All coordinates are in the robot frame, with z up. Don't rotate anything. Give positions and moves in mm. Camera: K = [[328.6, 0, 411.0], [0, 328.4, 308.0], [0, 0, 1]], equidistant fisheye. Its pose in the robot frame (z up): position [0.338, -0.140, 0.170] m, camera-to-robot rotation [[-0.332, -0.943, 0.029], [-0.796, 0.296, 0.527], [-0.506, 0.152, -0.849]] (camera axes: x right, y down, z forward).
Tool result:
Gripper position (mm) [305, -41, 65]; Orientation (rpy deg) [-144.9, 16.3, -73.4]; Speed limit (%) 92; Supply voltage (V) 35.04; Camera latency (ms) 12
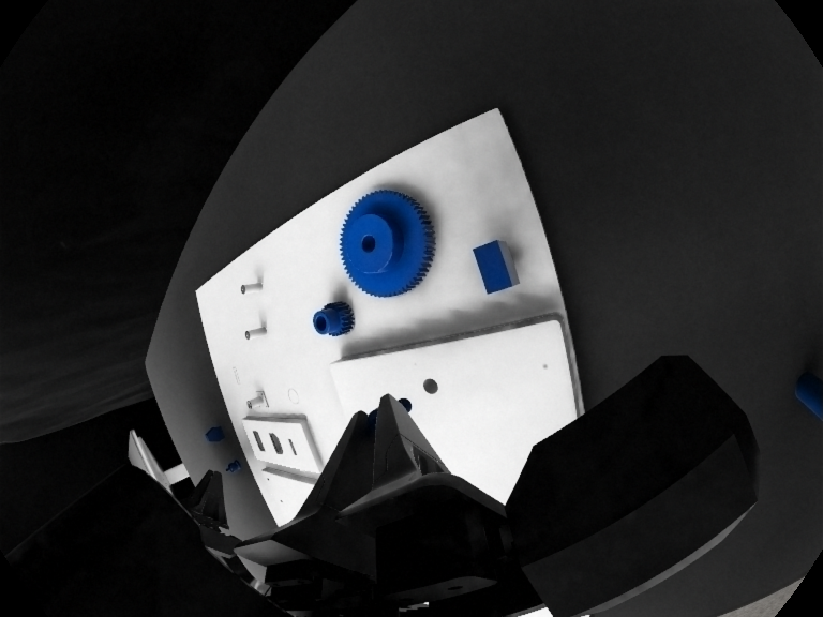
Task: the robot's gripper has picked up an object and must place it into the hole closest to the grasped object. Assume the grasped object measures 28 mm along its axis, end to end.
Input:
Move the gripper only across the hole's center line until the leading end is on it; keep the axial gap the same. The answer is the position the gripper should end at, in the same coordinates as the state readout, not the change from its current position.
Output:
[306, -44, 65]

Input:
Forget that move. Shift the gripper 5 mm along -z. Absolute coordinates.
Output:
[305, -41, 60]
